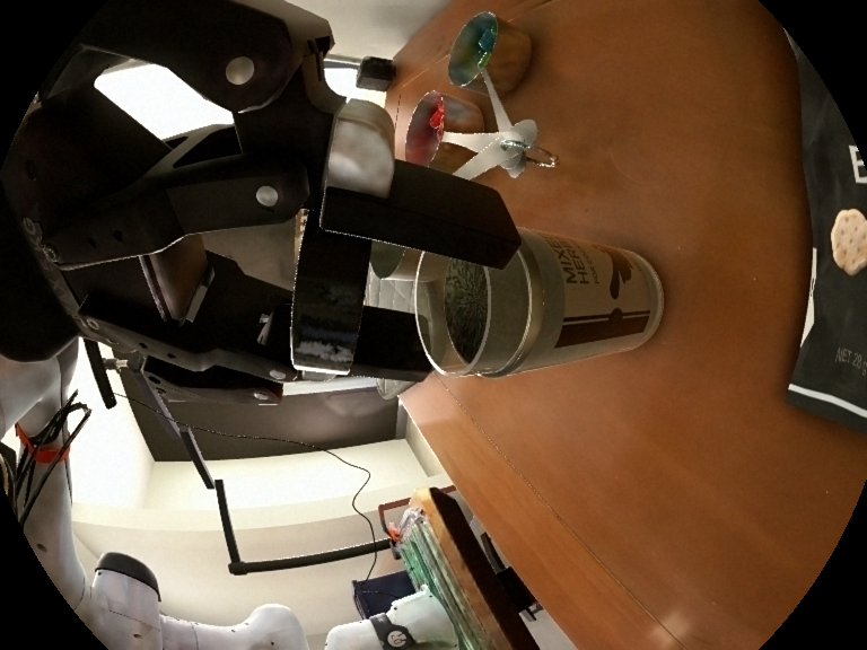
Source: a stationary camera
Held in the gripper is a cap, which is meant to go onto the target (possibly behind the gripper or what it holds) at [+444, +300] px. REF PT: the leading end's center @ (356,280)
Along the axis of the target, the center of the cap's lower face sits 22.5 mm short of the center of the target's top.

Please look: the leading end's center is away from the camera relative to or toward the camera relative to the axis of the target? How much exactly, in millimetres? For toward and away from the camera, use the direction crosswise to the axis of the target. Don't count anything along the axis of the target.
Away, 2 mm

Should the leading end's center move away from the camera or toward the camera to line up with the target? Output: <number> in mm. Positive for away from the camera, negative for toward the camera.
-2

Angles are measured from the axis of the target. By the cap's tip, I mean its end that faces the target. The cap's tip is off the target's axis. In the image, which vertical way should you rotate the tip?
Up

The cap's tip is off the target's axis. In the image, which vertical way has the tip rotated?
Down

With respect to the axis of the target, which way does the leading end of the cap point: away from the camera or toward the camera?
Toward

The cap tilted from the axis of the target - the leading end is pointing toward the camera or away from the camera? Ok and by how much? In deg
Toward, 8°
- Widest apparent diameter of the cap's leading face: 189 px
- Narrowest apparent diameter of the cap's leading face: 16 px
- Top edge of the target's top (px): (444,223)
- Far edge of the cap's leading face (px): (350,284)
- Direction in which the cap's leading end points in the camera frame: [0.94, 0.11, 0.33]
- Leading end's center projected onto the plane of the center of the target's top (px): (440,280)
